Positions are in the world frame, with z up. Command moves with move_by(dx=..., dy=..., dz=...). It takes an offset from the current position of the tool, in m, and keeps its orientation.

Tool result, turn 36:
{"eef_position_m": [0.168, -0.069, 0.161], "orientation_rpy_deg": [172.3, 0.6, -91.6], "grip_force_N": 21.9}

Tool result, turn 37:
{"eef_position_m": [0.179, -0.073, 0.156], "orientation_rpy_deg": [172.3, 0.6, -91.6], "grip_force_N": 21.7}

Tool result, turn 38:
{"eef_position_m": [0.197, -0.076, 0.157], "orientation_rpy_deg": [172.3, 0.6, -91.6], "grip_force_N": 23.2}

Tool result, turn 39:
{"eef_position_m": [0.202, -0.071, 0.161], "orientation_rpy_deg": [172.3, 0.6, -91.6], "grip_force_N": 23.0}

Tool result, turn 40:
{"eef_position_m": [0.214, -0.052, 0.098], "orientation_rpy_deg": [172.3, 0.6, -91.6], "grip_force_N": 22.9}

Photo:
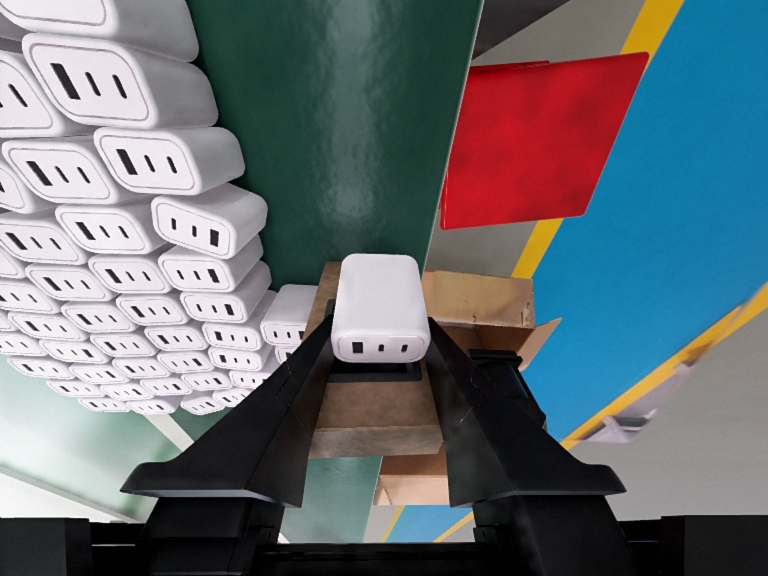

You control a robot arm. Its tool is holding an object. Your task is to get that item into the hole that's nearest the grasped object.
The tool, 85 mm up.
move_by(dx=0.000, dy=0.000, dz=0.085)
